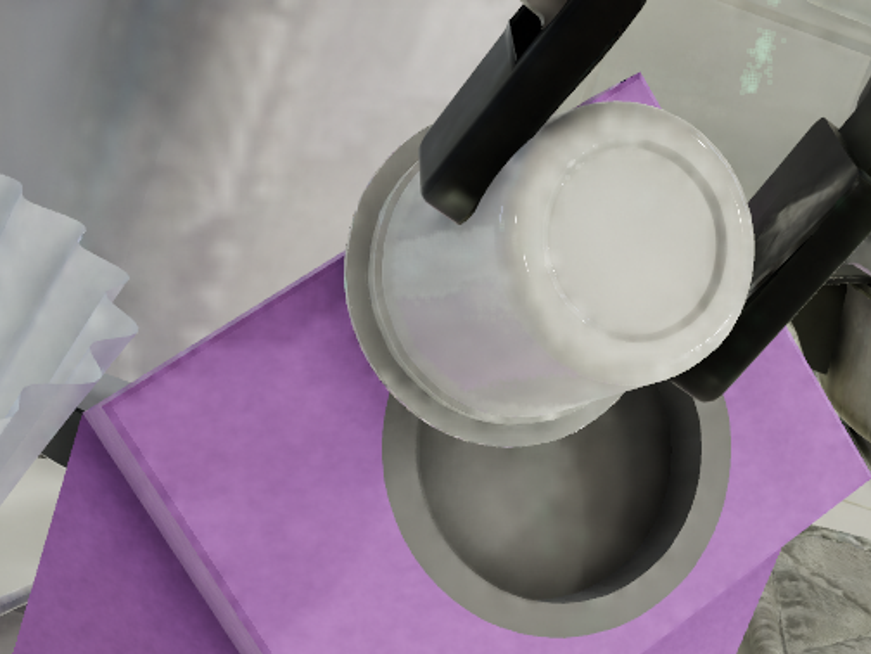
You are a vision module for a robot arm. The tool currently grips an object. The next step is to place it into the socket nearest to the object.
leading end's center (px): x=506, y=278
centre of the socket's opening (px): x=563, y=448
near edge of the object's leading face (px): x=345, y=304
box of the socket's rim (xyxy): [416, 294, 701, 602]
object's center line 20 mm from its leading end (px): x=558, y=263
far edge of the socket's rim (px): x=699, y=420
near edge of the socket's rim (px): x=418, y=478
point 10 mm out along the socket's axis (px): x=587, y=446
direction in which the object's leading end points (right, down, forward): [-0.38, 0.04, 0.93]
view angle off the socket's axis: 22 deg
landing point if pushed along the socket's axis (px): x=453, y=295
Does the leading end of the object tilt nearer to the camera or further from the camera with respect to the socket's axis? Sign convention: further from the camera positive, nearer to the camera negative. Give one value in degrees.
-1
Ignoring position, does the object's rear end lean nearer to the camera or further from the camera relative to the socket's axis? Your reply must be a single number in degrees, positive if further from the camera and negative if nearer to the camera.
1
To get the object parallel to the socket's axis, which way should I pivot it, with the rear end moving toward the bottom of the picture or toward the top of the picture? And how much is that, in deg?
1 deg up
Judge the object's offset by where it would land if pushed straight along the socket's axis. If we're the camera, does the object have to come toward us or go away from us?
away from us
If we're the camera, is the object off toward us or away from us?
toward us
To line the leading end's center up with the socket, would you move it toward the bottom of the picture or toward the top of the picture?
down
